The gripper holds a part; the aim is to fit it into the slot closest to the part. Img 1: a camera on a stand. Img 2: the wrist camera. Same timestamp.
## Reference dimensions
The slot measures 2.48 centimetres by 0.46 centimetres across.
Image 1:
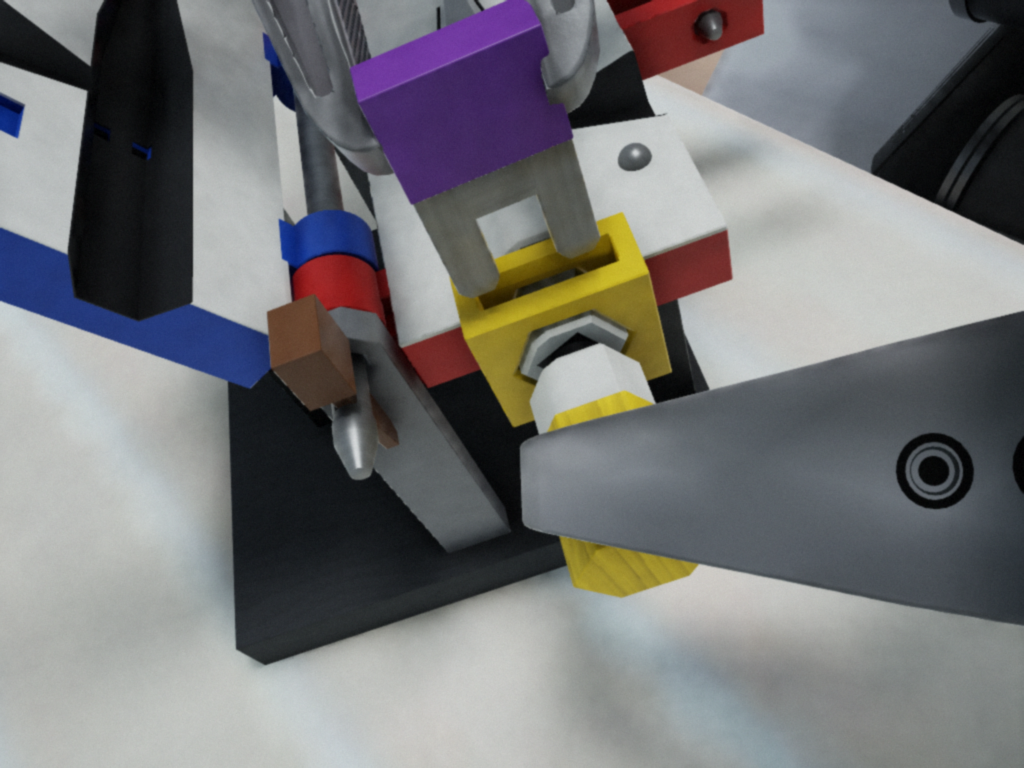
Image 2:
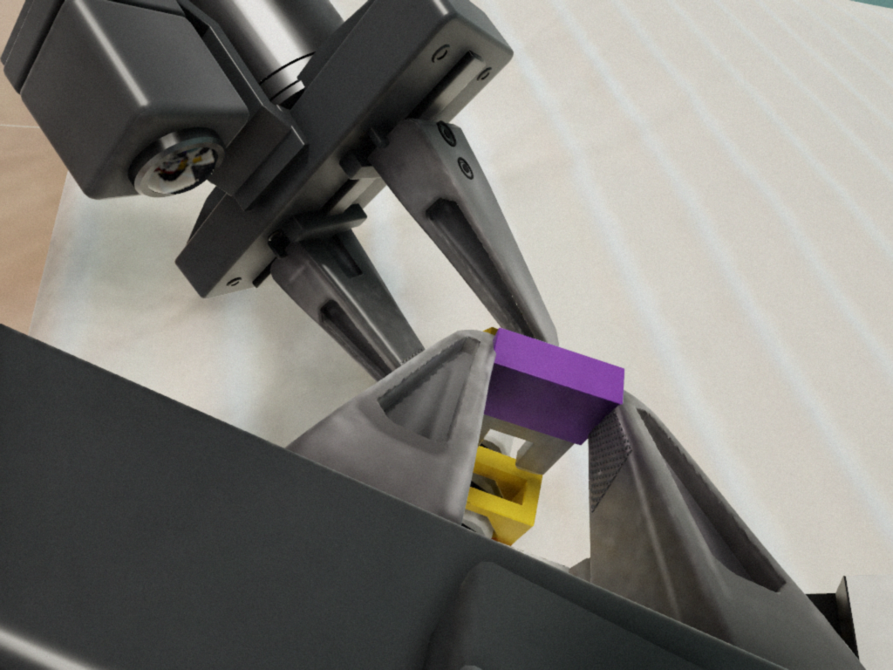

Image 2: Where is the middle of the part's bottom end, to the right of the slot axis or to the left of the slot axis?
Right
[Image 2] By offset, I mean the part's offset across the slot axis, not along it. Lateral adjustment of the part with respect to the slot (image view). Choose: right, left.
Left
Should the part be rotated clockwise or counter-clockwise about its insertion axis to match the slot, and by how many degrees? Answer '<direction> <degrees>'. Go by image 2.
clockwise 2
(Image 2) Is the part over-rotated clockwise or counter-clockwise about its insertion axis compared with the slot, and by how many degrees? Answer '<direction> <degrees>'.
counter-clockwise 2
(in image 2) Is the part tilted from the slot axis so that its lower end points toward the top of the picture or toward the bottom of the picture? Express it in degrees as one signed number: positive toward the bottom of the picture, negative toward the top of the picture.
-1
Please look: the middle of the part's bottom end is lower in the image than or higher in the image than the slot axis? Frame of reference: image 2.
Higher
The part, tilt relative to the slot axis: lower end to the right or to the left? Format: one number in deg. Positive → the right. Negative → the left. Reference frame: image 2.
0
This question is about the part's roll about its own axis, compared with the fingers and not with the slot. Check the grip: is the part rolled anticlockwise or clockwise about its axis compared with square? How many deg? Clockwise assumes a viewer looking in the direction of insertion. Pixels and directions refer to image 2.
Anticlockwise, 7 deg
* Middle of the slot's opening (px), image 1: (544, 272)
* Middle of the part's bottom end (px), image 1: (531, 270)
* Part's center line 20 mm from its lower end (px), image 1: (495, 180)
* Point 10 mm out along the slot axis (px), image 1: (529, 232)
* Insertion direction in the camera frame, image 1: [0.27, 0.53, 0.80]
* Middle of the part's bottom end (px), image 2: (492, 457)
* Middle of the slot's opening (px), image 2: (476, 475)
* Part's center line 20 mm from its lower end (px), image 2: (519, 420)
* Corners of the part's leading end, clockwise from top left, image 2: (448, 437), (538, 466), (536, 476), (445, 447)
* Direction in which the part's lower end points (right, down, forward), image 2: [-0.21, 0.55, 0.80]
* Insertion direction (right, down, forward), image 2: [-0.22, 0.57, 0.79]
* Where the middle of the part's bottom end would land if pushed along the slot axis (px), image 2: (486, 465)
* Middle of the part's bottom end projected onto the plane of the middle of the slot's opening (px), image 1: (539, 289)
